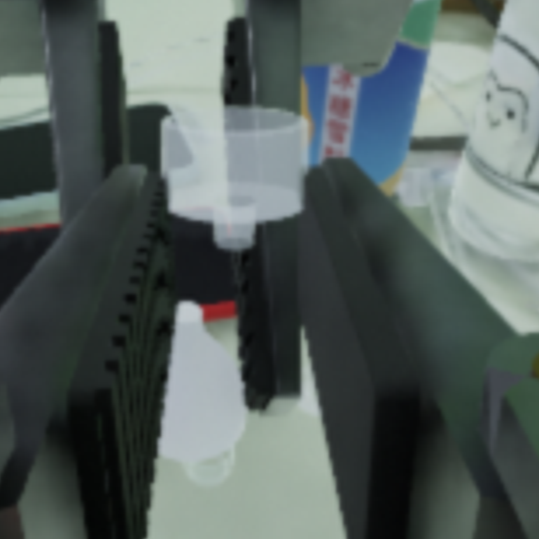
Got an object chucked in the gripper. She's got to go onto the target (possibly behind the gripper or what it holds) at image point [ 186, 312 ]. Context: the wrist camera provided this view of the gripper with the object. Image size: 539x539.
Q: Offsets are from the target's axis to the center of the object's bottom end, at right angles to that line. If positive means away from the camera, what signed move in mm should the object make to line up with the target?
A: -1.3 mm

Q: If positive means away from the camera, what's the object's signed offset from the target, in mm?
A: +1.3 mm

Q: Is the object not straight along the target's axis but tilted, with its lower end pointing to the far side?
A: No

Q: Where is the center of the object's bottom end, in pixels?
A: [234, 243]

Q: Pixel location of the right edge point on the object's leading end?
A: [253, 243]

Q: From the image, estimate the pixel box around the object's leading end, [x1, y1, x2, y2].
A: [215, 237, 253, 250]

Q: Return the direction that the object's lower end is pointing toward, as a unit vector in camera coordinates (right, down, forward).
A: [0.00, 0.87, 0.49]

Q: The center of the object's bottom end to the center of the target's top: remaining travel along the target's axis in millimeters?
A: 12.2 mm

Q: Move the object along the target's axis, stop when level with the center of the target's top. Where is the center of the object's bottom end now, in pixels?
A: [232, 305]
